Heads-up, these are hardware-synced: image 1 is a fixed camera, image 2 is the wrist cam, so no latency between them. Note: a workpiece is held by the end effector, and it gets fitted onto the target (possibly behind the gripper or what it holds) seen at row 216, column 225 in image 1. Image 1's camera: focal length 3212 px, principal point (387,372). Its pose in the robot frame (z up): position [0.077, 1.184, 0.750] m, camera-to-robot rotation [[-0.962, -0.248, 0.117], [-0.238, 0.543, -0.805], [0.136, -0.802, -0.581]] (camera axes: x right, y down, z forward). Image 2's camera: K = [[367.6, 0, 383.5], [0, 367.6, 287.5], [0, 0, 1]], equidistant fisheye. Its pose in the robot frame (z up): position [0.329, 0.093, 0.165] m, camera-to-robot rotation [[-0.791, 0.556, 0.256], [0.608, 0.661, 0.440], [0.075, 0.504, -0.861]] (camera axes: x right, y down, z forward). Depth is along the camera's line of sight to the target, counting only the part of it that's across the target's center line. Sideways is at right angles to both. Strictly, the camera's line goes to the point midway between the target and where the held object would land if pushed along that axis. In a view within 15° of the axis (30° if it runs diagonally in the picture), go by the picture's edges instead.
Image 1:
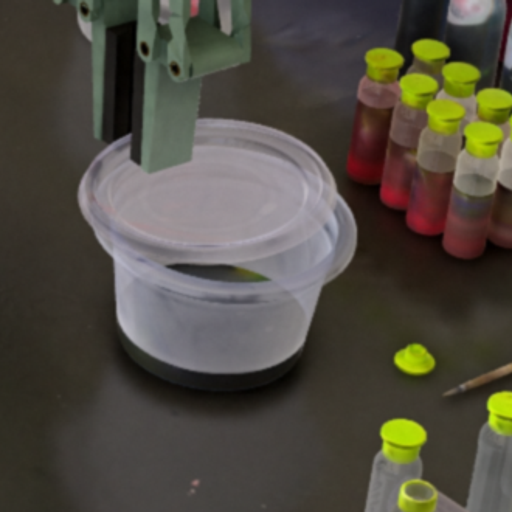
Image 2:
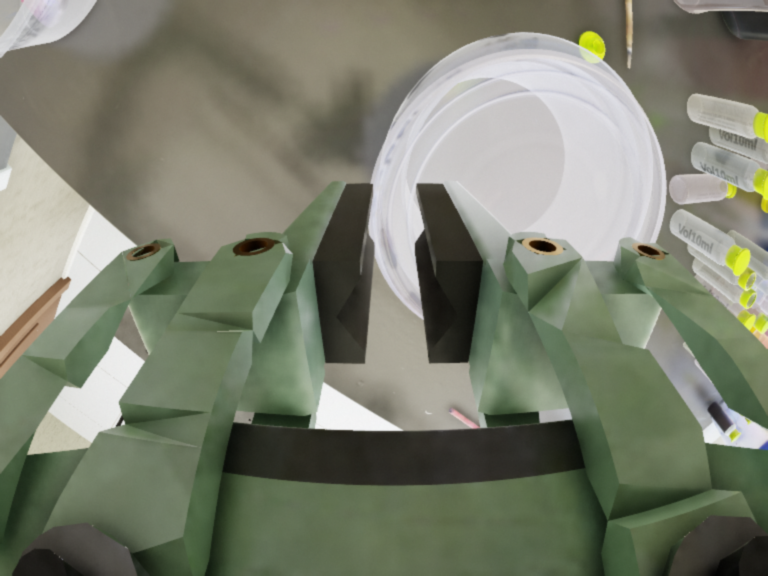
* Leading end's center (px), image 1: (208,195)
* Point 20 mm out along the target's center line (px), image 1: (230,174)
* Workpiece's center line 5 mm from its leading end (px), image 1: (207,184)
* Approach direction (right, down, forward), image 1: [-0.14, 0.80, 0.58]
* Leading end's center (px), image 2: (533,218)
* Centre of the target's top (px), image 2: (539,194)
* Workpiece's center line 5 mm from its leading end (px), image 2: (538,225)
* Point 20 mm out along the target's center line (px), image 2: (570,214)
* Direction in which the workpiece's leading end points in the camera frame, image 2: [0.00, -0.58, 0.82]
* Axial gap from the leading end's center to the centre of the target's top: 8 mm
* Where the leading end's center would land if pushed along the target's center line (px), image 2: (522,209)
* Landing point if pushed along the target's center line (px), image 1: (205,213)
